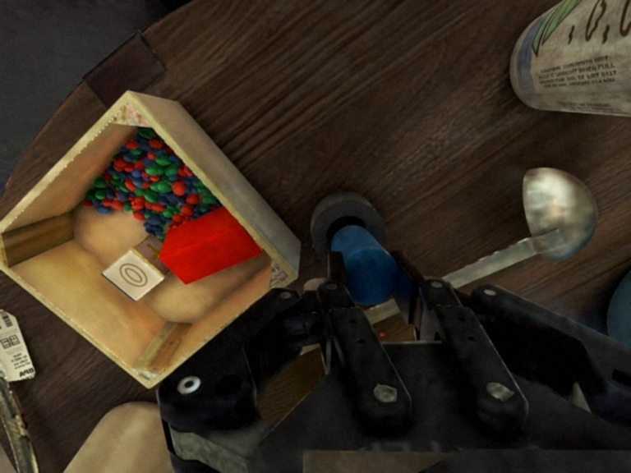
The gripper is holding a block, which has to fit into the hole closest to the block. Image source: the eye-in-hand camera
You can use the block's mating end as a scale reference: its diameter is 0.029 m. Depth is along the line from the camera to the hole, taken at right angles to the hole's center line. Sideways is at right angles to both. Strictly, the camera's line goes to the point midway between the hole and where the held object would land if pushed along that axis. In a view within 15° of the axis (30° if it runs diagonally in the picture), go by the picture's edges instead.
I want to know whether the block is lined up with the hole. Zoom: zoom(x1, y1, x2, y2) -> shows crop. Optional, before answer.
zoom(290, 190, 420, 320)
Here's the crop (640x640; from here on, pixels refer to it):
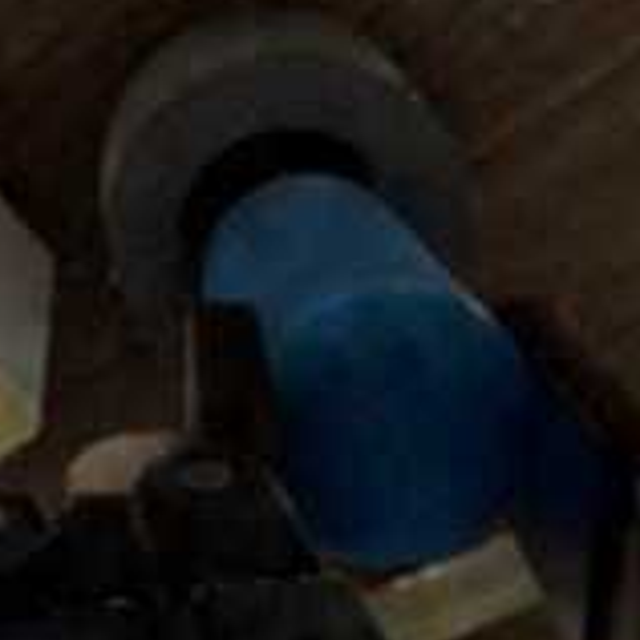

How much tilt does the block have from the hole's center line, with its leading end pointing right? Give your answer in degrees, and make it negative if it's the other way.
-3

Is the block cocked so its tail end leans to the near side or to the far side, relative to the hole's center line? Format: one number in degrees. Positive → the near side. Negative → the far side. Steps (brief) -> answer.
Leading end at [306, 276]
50 mm back along its center line: [375, 398]
If it were straight, that would be at [365, 439]
The difference has a component of 35.1 px to the near side
At about 8.52 px/mm, that's 35.1 / 8.52 = 4.1 mm
Its tail end leans asin(4.1 / 50) = 5° that way, so its leading end points to the far side
So: 5

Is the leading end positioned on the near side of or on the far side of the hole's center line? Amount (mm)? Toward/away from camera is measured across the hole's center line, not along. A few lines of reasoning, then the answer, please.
Leading end at [306, 276], hole at [288, 233]
Gap along the axis ≈ 1.6 mm
Pushed straight in, it lands at [305, 272]
Its miss has a component of 41.9 px to the far side
Scale that way ≈ 6.83 px/mm
Offset = 41.9 / 6.83 = 6.1 mm
So: 6.1 mm to the far side

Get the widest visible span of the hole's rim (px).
221

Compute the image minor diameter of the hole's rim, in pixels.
205

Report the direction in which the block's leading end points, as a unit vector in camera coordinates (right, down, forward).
[-0.03, -0.23, 0.97]
